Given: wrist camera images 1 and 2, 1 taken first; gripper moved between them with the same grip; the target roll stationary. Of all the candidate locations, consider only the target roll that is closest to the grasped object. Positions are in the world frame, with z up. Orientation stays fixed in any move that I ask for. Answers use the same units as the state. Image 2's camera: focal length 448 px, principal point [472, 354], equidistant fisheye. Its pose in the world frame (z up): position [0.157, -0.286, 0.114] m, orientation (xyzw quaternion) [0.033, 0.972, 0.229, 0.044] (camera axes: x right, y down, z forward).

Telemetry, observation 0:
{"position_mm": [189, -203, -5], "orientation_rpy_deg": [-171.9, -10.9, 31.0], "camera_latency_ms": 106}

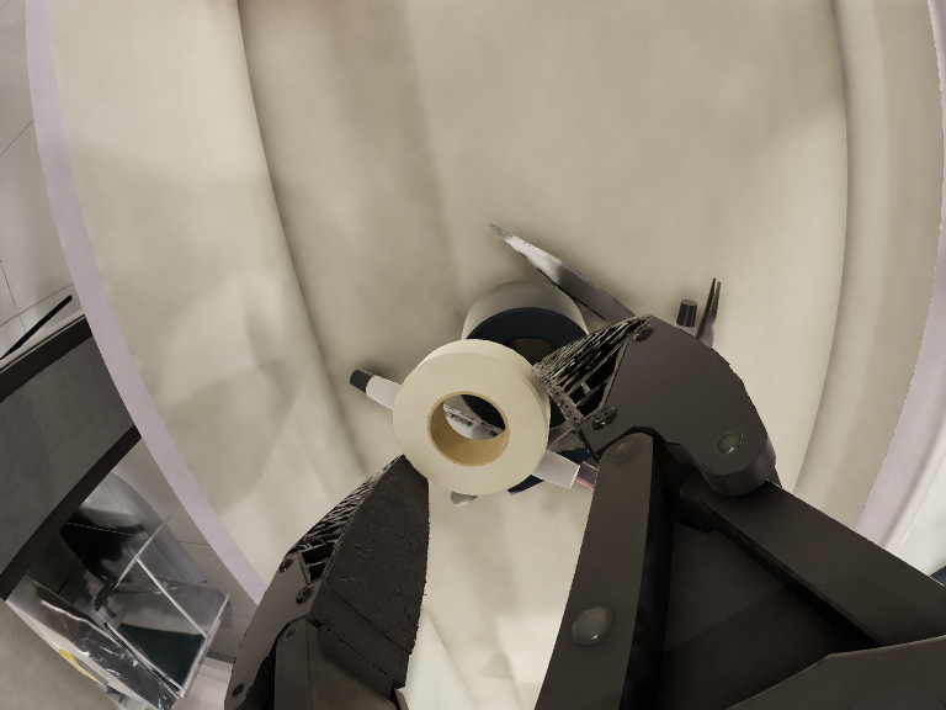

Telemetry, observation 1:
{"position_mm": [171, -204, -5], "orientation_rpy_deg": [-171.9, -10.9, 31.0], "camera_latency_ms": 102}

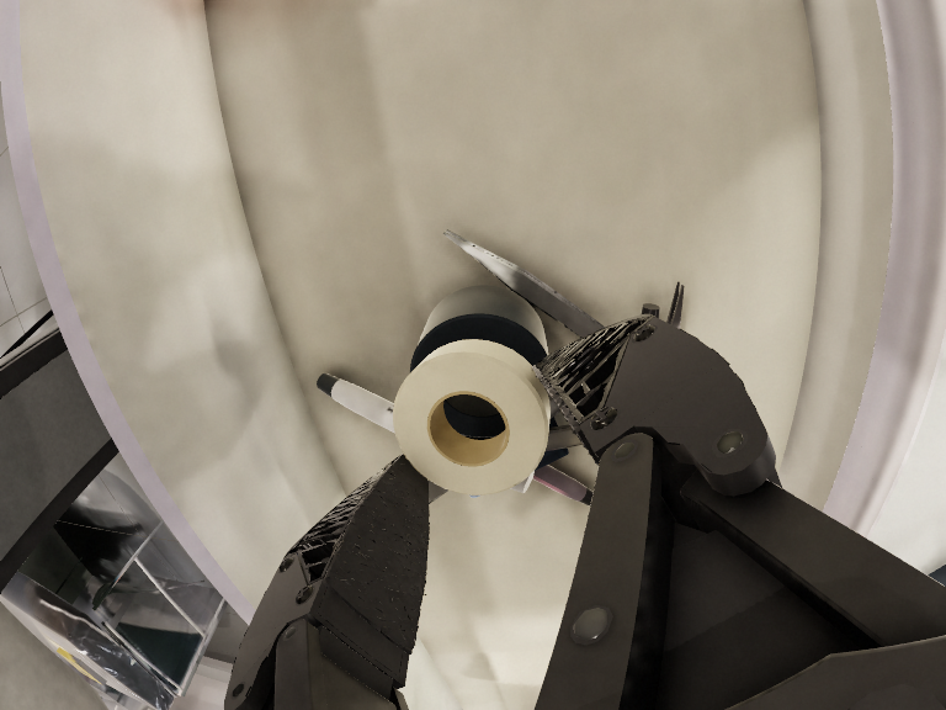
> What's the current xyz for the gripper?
[171, -204, -5]
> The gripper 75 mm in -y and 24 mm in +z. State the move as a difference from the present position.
[0, -75, 24]
